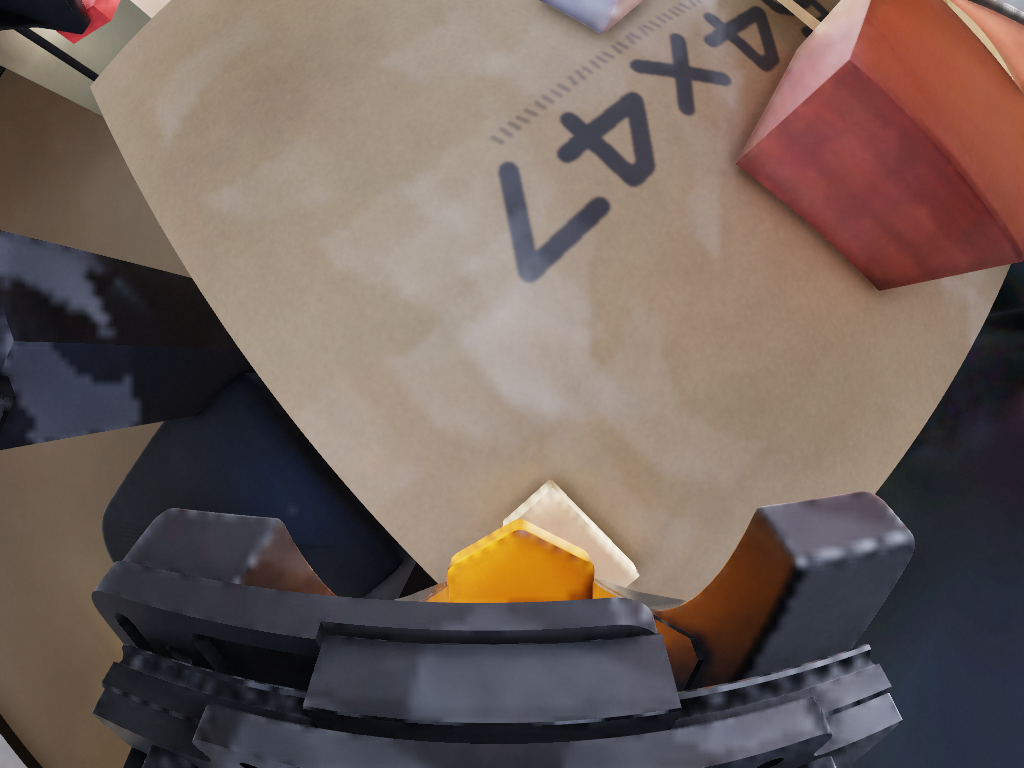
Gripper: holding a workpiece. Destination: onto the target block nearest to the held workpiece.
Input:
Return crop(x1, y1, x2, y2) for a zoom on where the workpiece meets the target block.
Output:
crop(310, 340, 670, 700)
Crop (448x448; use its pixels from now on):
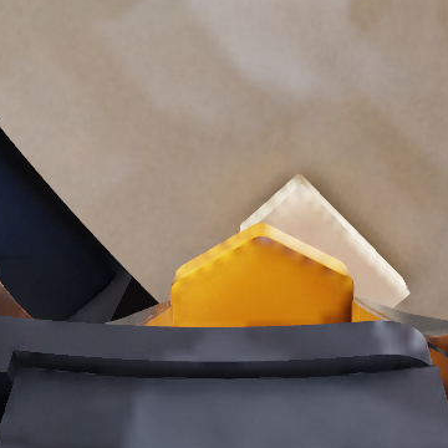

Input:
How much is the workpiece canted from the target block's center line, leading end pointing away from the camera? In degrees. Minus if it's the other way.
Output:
+5

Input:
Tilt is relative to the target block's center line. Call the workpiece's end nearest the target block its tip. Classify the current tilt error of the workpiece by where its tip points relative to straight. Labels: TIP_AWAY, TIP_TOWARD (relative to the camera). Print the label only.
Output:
TIP_AWAY

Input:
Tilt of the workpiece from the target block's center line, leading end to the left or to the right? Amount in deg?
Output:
1° left

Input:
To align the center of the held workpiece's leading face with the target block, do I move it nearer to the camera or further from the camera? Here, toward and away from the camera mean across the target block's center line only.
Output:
further
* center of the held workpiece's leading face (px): (262, 312)
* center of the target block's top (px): (327, 268)
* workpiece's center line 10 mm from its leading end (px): (262, 325)
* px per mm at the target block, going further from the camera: 2.6
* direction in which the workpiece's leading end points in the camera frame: [0.00, 0.06, 1.00]
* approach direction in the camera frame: [0.01, -0.04, 1.00]
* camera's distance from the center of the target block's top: 20.5 cm
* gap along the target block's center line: 34.4 mm
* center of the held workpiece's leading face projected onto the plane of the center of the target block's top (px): (261, 266)
